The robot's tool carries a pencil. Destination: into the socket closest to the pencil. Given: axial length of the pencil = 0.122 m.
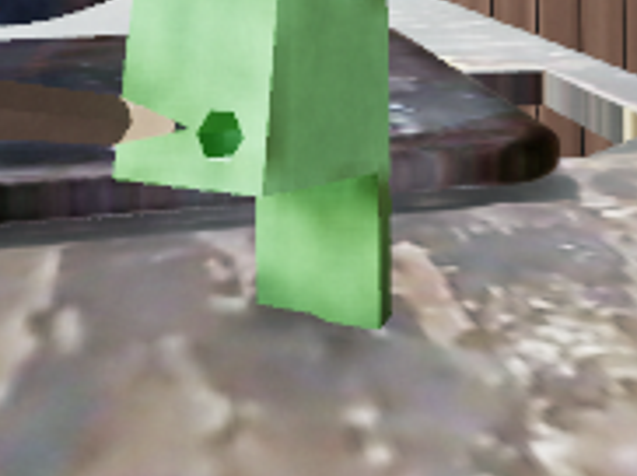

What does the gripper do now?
Tilt the pencil's rear end 5 deg down in the image and 4 deg towards the camera, pivoting on its leading end. Shift the pencil 1.4 mm down in the image and 2.2 mm towards the camera. Then guide it straight in.
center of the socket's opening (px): (220, 135)
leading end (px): (185, 128)
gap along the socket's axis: 6.0 mm
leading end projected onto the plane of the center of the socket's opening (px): (206, 126)
